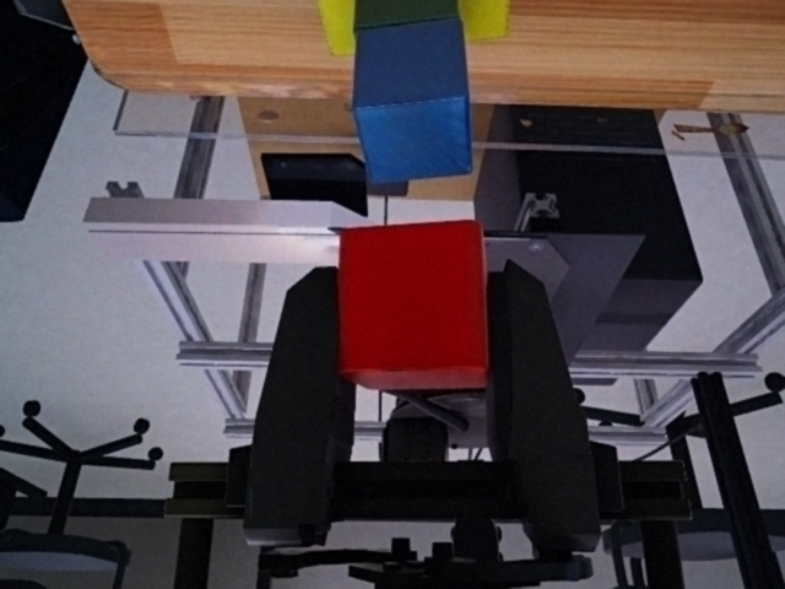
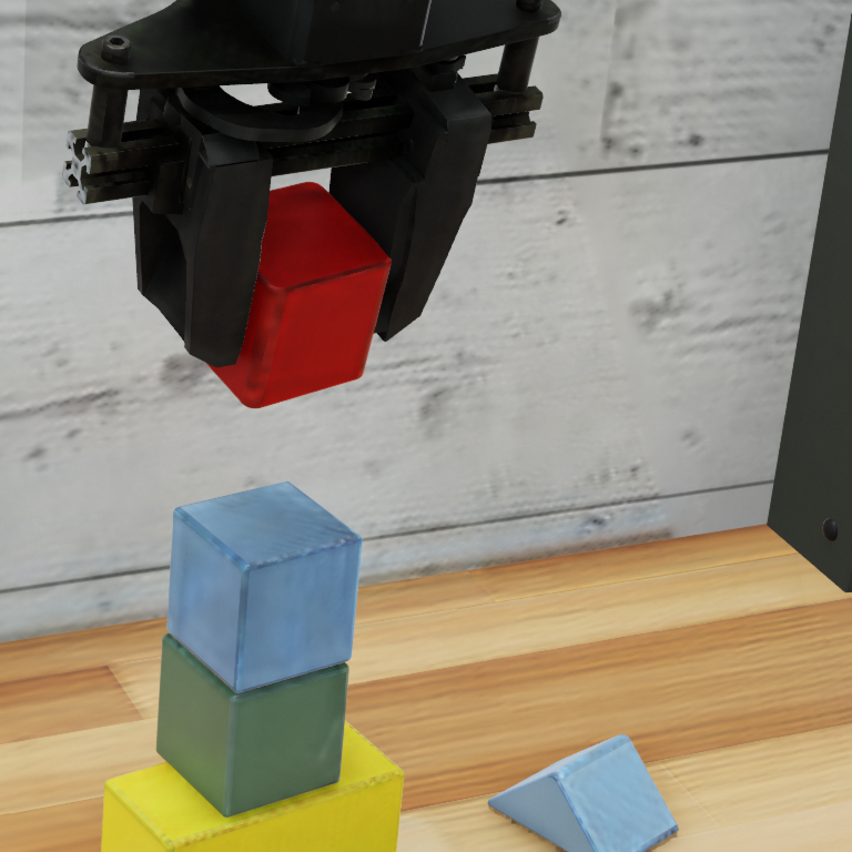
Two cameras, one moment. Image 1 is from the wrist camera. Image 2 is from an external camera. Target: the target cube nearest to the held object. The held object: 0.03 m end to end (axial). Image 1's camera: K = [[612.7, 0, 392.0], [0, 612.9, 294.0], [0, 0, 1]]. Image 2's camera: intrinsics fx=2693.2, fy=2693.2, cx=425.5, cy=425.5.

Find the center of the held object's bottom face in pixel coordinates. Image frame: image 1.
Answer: (417, 246)
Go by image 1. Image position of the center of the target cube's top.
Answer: (415, 144)
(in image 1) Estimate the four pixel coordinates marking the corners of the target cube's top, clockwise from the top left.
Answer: (349, 107), (470, 94), (473, 176), (369, 185)
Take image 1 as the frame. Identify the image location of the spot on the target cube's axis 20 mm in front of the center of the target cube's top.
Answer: (416, 204)
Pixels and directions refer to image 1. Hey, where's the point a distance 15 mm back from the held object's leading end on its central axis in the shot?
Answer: (418, 311)
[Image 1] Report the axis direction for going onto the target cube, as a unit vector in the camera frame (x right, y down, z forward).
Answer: [0.01, -0.86, 0.51]
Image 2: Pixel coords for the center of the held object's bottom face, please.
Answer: (269, 352)
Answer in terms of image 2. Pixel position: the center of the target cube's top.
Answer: (267, 521)
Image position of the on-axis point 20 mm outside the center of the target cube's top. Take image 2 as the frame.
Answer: (274, 434)
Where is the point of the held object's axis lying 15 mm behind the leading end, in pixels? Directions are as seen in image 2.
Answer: (282, 293)
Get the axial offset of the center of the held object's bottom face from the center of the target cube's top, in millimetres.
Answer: 36
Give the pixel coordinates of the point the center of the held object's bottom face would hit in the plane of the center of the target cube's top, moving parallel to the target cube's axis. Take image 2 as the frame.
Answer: (258, 510)
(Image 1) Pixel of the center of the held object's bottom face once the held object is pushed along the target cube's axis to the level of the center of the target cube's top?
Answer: (416, 130)
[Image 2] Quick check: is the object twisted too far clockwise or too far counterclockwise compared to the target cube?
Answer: counterclockwise
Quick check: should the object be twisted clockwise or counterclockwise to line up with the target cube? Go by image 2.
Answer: clockwise
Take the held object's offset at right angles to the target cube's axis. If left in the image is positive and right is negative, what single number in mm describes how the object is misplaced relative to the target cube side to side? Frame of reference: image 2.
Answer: +2 mm
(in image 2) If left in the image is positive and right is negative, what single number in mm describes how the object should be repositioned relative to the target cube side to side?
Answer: -2 mm
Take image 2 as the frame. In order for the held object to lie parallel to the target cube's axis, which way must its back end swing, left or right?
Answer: left
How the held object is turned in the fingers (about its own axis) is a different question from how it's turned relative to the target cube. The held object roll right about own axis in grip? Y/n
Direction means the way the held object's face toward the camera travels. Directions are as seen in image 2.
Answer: yes
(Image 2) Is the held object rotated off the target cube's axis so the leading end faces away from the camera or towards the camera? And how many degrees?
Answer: 14 degrees away
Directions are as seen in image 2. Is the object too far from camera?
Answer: Yes
